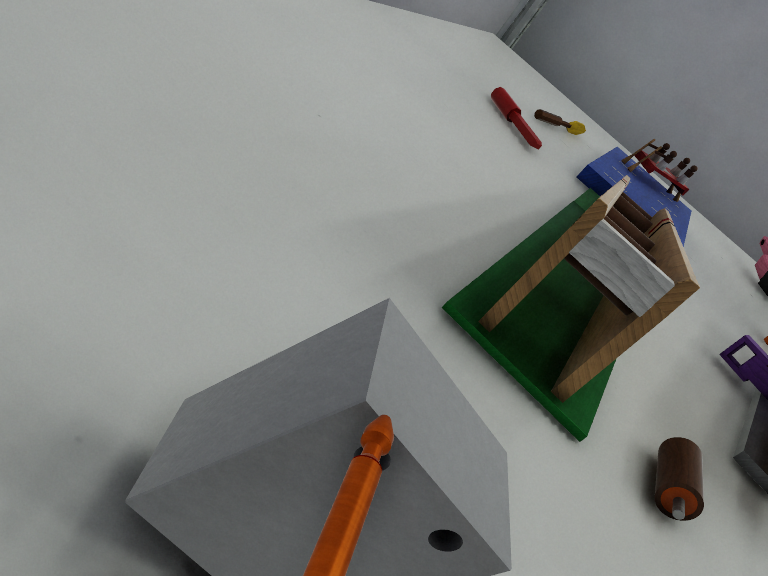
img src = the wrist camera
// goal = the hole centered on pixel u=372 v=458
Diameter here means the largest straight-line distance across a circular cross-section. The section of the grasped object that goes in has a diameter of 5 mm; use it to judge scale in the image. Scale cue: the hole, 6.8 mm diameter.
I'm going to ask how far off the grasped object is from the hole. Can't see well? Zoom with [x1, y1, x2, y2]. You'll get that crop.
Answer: [170, 196, 550, 576]
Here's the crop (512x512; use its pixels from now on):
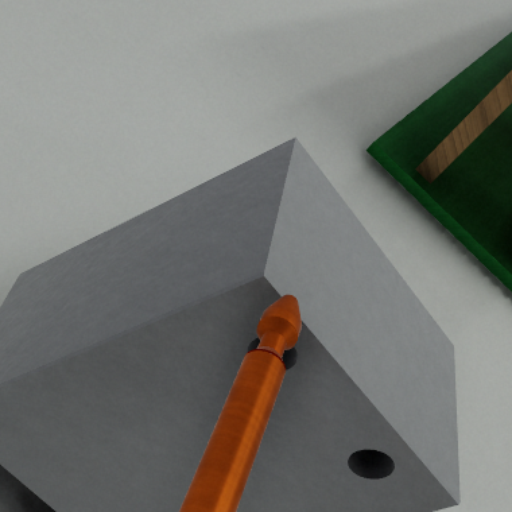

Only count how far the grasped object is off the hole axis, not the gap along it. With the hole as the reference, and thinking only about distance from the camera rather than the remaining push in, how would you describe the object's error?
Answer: Closer to the camera than the target

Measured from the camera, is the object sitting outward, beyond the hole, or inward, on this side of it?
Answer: Inward

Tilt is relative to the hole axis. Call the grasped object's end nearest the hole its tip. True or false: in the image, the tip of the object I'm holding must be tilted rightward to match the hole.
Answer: False

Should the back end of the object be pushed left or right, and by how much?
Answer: Right, 7.3°

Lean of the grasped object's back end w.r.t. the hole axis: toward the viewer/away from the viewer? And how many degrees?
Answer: Toward, 2.6°

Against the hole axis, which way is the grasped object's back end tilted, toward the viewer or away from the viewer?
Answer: Toward
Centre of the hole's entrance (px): (272, 354)
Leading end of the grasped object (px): (290, 300)
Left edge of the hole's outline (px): (247, 348)
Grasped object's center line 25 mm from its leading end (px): (226, 462)
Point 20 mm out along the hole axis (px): (246, 487)
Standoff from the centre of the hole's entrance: 1.6 mm
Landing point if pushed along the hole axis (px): (291, 290)
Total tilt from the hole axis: 7.8°
